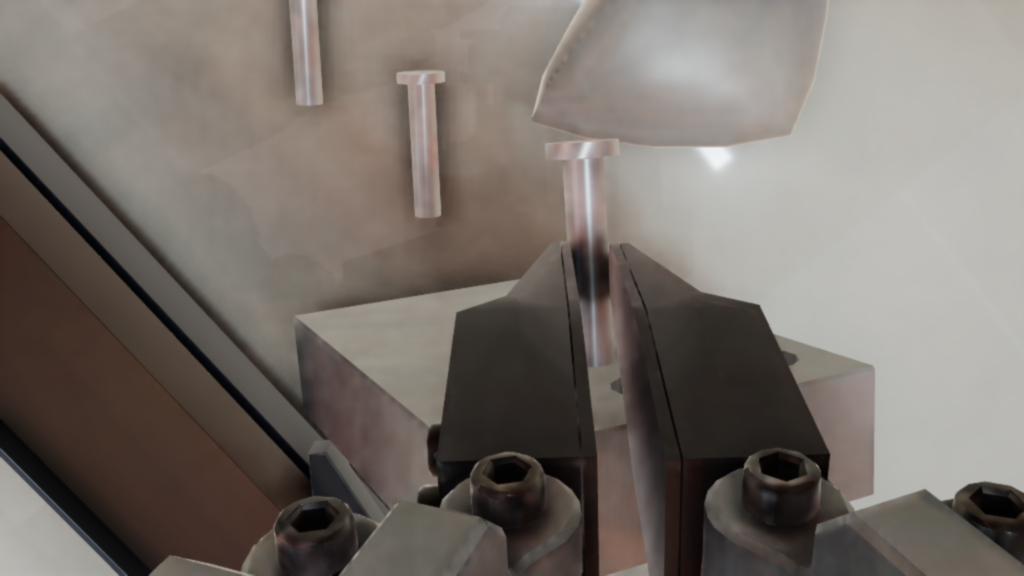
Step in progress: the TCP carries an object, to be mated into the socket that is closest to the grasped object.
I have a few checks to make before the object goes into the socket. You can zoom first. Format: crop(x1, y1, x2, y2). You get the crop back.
crop(370, 150, 760, 540)
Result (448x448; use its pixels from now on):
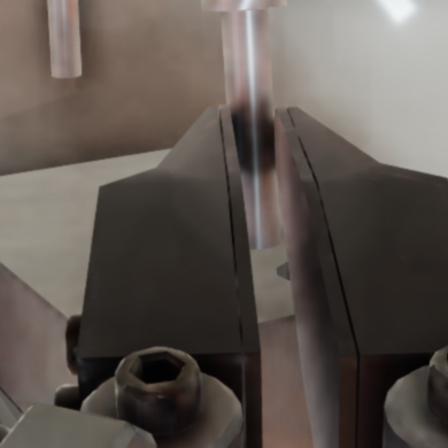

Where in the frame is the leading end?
(258, 243)

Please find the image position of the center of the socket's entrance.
(316, 269)

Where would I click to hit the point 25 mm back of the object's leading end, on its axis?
(245, 33)

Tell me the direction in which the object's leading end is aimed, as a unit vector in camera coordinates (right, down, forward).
[0.07, 0.98, 0.17]

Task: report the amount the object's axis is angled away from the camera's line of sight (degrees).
76°

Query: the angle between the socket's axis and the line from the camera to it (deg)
72°

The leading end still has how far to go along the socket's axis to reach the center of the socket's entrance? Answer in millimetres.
4.2 mm

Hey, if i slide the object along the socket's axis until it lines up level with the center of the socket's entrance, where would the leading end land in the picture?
(259, 277)

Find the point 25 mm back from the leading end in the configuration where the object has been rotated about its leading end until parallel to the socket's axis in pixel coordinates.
(247, 34)

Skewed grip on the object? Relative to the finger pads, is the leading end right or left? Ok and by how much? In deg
Right, 2°

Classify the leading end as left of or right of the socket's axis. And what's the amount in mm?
Left, 6.8 mm

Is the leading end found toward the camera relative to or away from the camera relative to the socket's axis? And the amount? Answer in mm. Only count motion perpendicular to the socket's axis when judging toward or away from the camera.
Toward, 2.2 mm

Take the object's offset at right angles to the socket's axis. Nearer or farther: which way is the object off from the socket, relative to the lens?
Nearer

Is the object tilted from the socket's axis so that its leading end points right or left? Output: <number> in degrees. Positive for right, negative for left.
0

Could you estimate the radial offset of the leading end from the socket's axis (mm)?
7.2 mm
